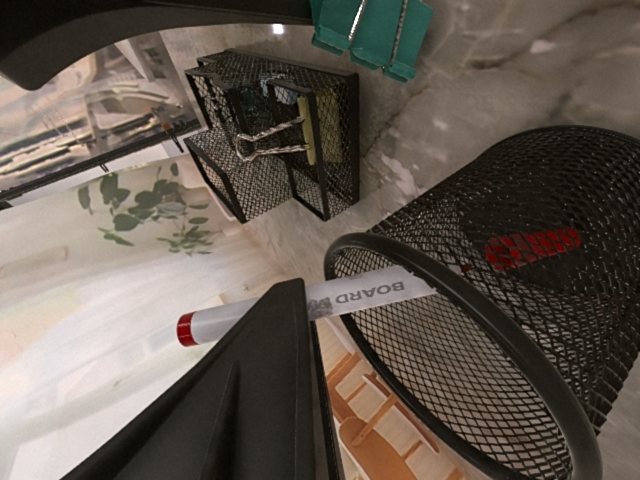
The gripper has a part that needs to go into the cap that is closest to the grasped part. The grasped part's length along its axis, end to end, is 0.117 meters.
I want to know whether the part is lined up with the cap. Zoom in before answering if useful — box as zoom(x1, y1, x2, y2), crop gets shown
zoom(360, 140, 590, 370)
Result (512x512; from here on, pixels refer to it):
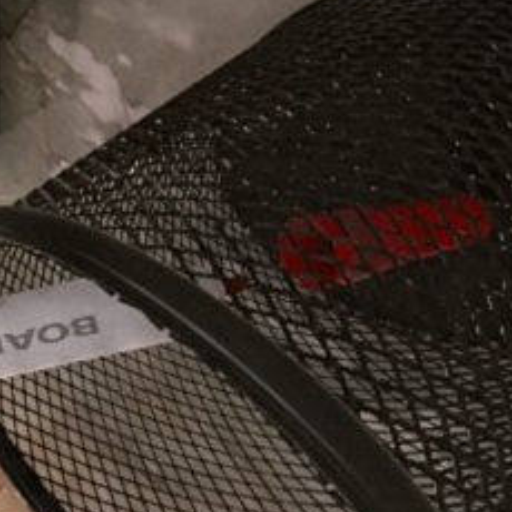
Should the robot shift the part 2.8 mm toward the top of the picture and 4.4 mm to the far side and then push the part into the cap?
No. Swing the part's rear end 8.0° to the near side, pivoting on its leading end. Then make that move, and push it straight in.
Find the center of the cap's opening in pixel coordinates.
[307, 253]
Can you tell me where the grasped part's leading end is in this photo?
[249, 281]
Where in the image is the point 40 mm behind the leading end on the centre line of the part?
[26, 331]
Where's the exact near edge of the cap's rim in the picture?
[333, 247]
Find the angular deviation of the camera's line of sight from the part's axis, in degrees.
63.5°
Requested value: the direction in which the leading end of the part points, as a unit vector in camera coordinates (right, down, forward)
[0.97, -0.23, -0.03]
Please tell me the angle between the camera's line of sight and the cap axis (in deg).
50.9°
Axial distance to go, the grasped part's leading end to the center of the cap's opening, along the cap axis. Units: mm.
15.8 mm
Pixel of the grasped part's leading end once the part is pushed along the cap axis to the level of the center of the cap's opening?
[330, 264]
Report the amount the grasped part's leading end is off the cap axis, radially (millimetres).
5.2 mm
